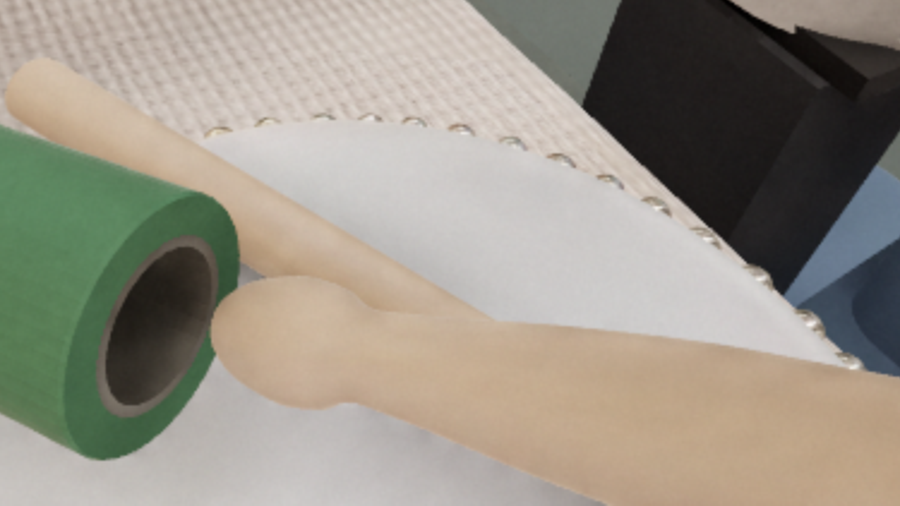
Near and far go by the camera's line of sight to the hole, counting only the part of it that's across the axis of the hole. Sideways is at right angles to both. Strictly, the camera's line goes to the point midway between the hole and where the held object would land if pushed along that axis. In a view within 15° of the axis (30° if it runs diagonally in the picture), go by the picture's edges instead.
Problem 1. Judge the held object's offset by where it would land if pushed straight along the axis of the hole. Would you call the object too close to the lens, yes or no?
No

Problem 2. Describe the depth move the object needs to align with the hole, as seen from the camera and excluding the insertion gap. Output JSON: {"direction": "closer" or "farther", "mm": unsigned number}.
{"direction": "closer", "mm": 1.7}

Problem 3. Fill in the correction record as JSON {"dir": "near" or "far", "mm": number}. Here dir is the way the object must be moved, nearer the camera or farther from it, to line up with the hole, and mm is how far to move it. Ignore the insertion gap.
{"dir": "near", "mm": 1.7}

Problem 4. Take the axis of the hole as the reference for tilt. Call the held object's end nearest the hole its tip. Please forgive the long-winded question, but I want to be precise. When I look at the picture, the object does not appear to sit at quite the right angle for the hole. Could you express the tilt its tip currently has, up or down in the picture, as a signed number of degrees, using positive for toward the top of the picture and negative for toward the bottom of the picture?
-7°

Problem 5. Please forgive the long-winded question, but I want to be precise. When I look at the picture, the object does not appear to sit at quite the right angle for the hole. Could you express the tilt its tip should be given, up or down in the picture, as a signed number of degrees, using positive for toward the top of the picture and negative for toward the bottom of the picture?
+7°

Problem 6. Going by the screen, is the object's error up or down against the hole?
The error is up on the screen.

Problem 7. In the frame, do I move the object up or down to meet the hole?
down

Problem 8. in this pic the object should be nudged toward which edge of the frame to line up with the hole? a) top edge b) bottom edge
b

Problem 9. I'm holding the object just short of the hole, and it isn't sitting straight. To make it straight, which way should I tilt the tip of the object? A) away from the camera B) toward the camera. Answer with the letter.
B

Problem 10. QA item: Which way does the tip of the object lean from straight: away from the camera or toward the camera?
The tip leans 10° away from the camera.

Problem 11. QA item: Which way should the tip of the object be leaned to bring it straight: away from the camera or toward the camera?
The tip should be leaned 10° toward the camera.
